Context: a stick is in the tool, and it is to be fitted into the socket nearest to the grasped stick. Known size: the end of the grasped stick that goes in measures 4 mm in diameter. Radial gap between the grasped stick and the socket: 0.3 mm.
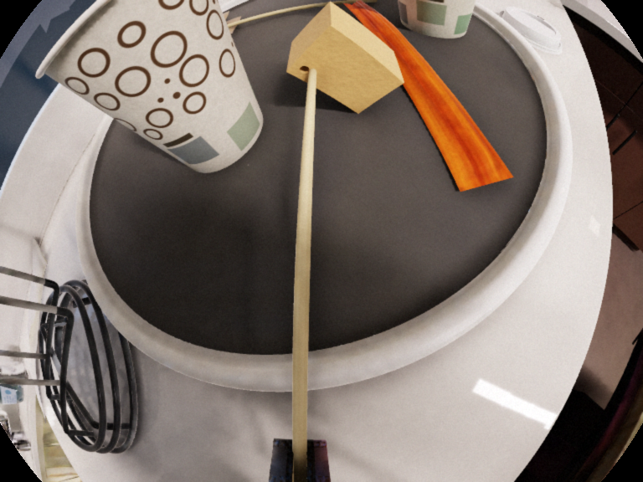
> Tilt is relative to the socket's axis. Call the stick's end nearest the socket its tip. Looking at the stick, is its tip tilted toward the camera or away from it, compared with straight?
toward
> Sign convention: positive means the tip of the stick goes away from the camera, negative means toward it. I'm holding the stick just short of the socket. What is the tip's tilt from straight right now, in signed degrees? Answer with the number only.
-2
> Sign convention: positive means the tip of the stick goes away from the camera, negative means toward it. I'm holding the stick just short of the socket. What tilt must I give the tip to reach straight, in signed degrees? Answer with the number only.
2
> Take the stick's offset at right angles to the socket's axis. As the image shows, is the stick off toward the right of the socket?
Yes
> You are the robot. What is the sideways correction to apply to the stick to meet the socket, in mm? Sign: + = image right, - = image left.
-4 mm
